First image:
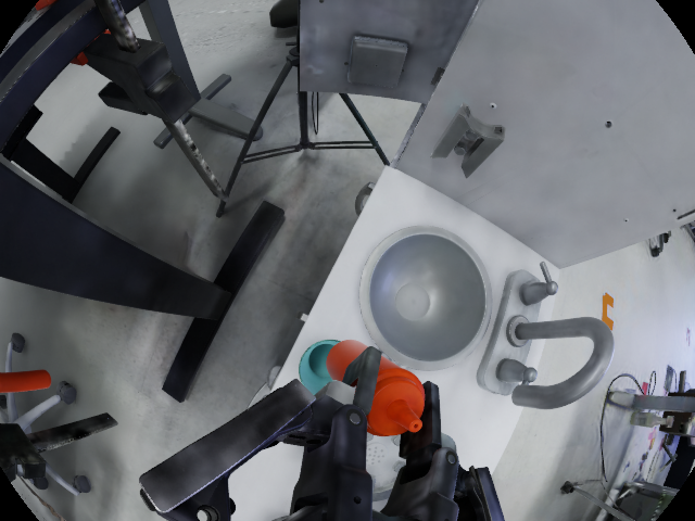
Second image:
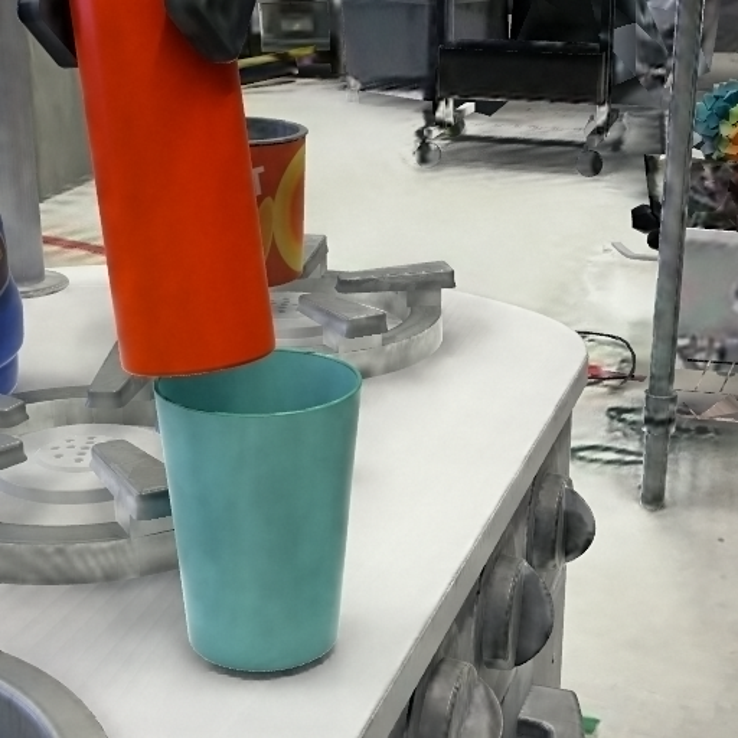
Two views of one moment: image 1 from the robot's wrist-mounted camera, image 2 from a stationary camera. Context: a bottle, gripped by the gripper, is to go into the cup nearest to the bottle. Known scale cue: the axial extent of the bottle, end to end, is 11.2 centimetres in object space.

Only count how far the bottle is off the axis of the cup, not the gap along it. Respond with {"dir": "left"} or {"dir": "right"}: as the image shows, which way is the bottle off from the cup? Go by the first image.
{"dir": "right"}
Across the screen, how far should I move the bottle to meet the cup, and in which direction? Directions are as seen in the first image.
13.5 mm to the left
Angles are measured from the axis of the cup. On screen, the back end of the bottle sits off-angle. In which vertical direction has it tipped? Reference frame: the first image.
Down
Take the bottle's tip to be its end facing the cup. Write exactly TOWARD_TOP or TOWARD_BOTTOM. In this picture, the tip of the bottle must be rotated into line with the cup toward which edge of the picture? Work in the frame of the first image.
TOWARD_BOTTOM
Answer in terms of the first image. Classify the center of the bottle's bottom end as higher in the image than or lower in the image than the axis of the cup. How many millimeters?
7.5 mm higher
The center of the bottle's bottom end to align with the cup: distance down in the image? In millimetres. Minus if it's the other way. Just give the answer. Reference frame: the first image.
7.5
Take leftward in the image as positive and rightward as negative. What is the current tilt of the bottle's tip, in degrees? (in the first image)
6°
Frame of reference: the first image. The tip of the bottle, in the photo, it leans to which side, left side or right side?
left
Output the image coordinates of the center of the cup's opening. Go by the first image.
[330, 370]
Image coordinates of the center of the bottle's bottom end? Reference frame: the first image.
[349, 361]
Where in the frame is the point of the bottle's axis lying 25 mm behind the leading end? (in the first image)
[357, 370]
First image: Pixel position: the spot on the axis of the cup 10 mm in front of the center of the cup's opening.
[331, 372]
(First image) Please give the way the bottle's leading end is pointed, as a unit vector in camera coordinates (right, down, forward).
[-0.22, 0.11, 0.97]
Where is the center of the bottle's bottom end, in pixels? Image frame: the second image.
[199, 359]
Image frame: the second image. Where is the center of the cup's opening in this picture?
[258, 379]
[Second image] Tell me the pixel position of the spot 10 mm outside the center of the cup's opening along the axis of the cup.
[257, 338]
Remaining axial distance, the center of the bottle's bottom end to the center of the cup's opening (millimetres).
7.9 mm
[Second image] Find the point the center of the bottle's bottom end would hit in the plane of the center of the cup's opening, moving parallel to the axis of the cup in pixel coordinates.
[201, 392]
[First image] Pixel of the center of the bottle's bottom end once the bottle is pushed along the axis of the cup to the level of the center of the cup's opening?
[347, 360]
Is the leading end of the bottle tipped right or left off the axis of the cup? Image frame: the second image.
right
